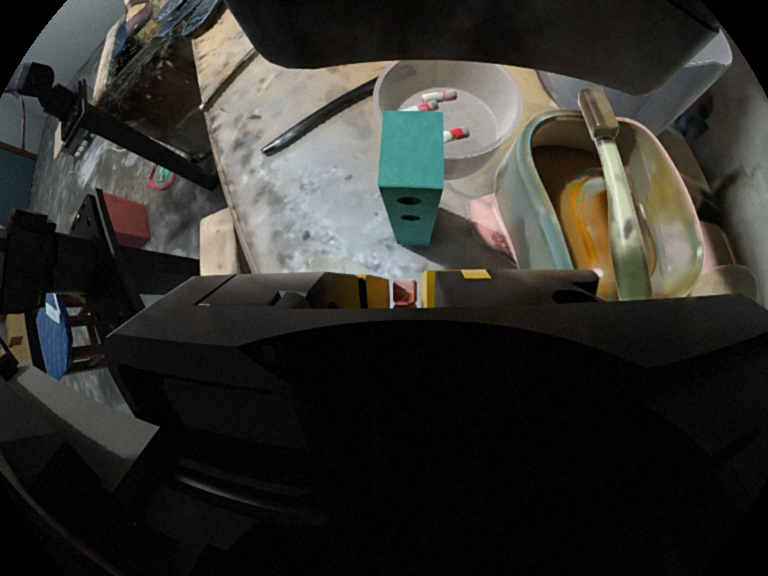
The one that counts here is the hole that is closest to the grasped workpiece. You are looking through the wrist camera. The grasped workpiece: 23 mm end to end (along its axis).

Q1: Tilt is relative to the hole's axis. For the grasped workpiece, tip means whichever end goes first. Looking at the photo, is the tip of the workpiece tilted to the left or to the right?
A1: To the left.

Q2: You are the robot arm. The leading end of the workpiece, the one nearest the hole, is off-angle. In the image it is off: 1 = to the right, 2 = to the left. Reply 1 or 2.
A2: 2

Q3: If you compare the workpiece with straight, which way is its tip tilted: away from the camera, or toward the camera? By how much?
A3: Toward the camera, 6 degrees

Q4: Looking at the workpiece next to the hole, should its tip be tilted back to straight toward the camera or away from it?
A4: Its tip should be tilted back away from the camera.

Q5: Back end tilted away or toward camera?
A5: away

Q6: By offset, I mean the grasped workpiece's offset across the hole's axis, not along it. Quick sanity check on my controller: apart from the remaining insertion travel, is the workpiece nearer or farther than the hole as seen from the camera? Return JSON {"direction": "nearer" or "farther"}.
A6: {"direction": "nearer"}
